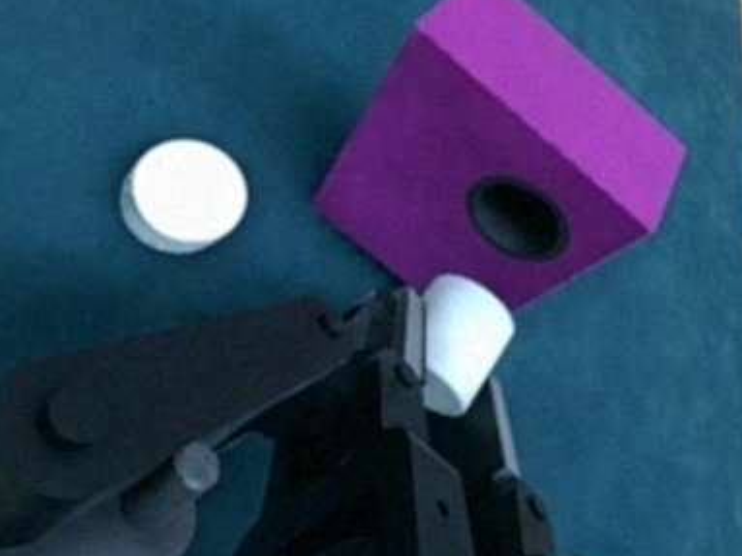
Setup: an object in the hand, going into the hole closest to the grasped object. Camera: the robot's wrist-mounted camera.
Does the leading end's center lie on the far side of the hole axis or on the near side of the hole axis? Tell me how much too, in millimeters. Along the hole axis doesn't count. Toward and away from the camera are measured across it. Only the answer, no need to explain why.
Far side, 12 mm
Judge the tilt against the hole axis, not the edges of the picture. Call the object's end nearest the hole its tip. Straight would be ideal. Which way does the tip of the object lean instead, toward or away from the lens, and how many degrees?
Toward the lens, 3.8°
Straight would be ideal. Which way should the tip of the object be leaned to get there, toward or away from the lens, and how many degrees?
Away from the lens, 3.8°
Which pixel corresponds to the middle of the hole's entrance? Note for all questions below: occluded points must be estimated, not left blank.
[515, 221]
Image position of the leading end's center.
[472, 308]
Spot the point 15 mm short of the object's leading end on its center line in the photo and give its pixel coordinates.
[441, 352]
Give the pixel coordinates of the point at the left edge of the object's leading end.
[433, 281]
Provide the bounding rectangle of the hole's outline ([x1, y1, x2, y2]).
[474, 184, 559, 255]
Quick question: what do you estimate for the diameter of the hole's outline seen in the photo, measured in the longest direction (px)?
93 px
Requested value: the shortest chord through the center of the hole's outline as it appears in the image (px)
60 px
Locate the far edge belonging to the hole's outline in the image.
[501, 245]
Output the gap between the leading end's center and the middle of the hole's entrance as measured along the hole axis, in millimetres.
24 mm
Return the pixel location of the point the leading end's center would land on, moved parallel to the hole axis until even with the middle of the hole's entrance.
[508, 248]
